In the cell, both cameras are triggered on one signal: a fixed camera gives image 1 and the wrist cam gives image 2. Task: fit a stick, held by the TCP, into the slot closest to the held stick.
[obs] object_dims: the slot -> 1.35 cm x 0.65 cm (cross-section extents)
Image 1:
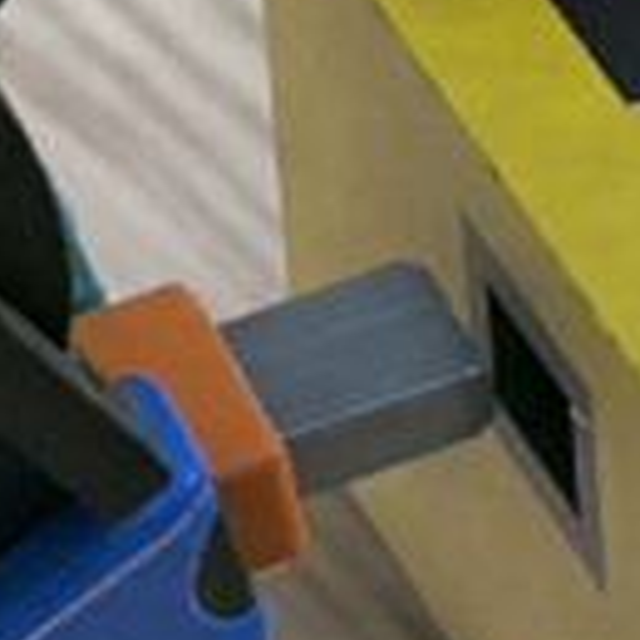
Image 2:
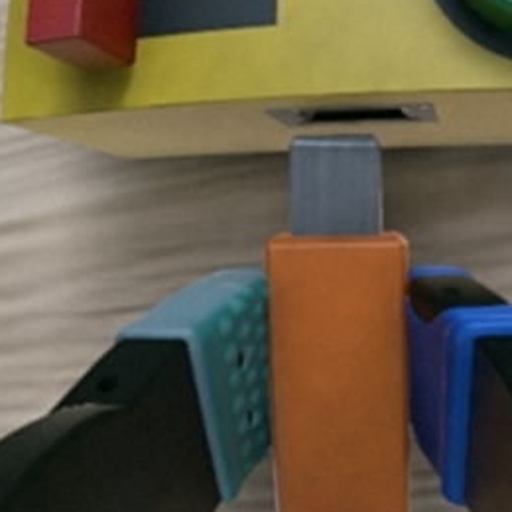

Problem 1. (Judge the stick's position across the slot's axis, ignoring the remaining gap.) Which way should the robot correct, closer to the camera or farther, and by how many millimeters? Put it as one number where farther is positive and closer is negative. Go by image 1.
+0.6 mm
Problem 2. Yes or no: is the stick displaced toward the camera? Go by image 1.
Yes
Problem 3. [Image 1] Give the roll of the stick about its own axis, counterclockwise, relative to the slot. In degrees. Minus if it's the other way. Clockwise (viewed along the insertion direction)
-5.6
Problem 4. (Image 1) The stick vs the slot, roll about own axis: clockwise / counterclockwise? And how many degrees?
Clockwise, 5.6 degrees
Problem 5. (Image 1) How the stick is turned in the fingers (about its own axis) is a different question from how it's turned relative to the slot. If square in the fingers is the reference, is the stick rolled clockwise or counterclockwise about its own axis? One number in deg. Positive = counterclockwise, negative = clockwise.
1.7
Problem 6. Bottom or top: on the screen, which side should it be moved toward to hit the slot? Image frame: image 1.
bottom
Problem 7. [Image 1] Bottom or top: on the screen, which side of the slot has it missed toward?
top
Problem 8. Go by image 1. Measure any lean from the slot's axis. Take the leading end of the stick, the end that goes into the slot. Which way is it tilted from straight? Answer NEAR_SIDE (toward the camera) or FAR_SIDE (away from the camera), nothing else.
NEAR_SIDE
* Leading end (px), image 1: (462, 339)
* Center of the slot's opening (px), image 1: (532, 399)
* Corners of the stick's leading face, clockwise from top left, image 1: (421, 248), (490, 363), (504, 431), (435, 316)
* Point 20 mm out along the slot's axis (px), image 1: (225, 476)
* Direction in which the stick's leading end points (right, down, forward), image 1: [0.93, -0.33, 0.16]
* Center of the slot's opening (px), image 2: (354, 115)
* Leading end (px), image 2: (335, 135)
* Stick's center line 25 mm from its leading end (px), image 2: (338, 310)
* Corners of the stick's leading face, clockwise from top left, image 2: (288, 135), (378, 133), (380, 135), (294, 137)
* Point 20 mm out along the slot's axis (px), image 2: (355, 252)
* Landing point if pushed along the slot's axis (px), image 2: (335, 110)
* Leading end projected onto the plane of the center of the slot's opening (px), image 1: (517, 326)
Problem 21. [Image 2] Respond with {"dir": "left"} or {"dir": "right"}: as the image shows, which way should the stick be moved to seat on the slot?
{"dir": "right"}
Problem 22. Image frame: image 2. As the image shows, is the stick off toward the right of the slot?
No
